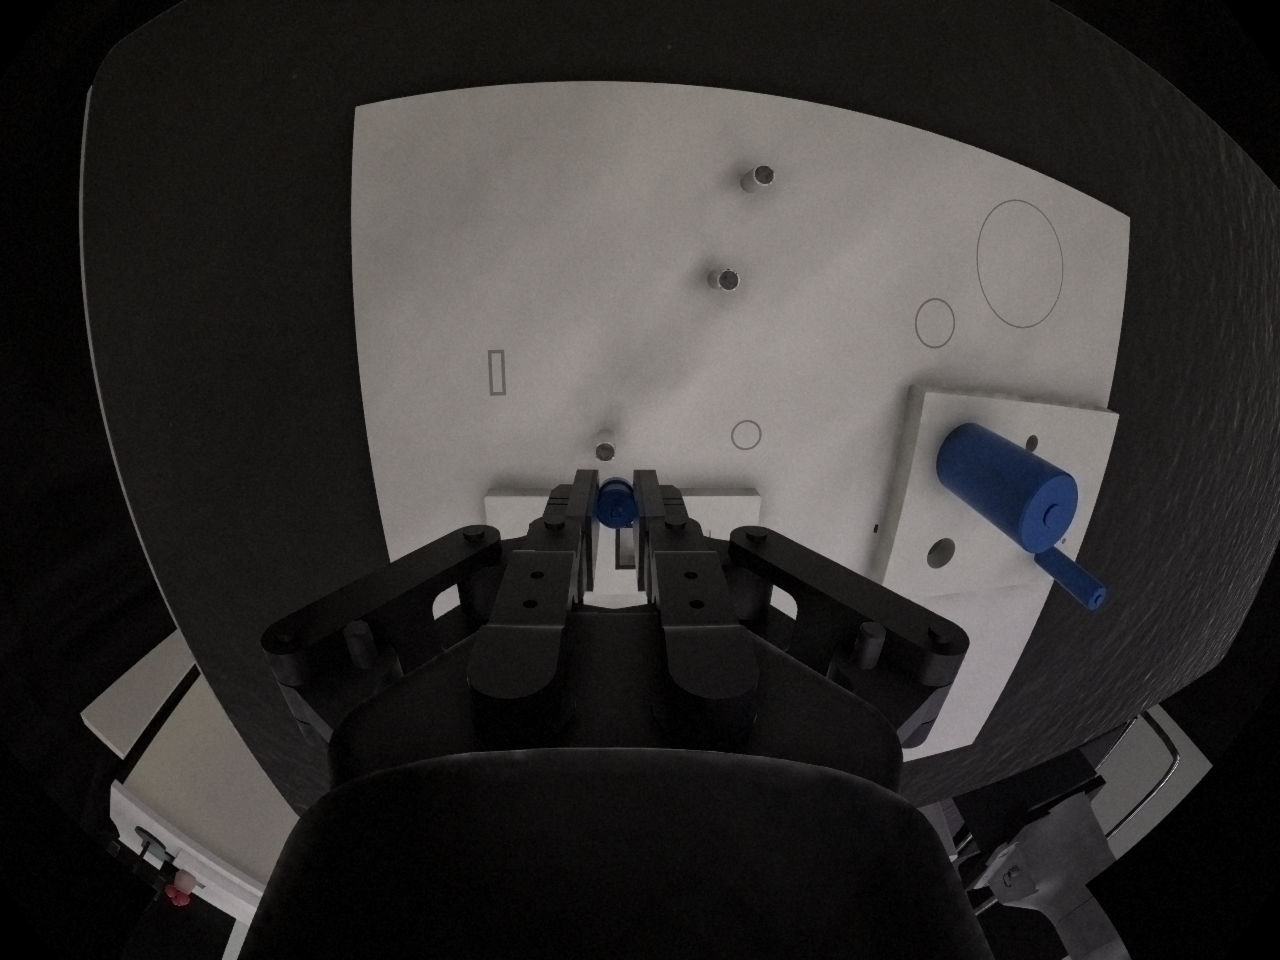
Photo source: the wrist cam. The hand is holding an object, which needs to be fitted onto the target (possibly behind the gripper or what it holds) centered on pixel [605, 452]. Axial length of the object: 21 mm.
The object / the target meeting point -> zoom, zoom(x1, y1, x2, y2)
zoom(540, 420, 670, 550)
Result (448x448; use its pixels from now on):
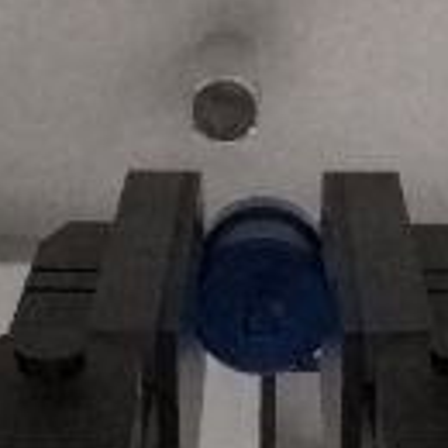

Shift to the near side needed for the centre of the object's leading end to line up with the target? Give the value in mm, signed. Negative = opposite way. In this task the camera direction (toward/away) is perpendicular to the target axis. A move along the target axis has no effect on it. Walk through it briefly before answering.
Leading end at (262, 258), target at (224, 111)
Gap along the axis ≈ 25.7 mm
Pushed straight on, it lands at (258, 160)
Its miss has a component of 50.3 px to the far side
Scale that way ≈ 8.8 px/mm
Offset = 50.3 / 8.8 = 5.7 mm
Answer: 5.7

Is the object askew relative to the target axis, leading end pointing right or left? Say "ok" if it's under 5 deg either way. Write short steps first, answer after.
Leading end at (262, 258)
20 mm back along its center line: (261, 323)
If it were straight, that would be at (267, 356)
The difference has a component of 5.2 px left
At about 11.96 px/mm, that's 5.2 / 11.96 = 0.4 mm
Its tail end leans asin(0.4 / 20) = 1° that way, so its leading end points right
Answer: ok

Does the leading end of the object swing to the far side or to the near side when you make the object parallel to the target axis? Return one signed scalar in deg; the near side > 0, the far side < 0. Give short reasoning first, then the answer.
If it were straight, the object would be seen about 24° from end-on
It's seen about 15° from end-on
Its tail end leans 24 - 15 = 9° to the near side, so its leading end points to the far side
Answer: 9

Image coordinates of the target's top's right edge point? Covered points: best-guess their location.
(262, 110)

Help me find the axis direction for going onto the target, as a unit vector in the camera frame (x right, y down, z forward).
[-0.06, -0.38, 0.92]
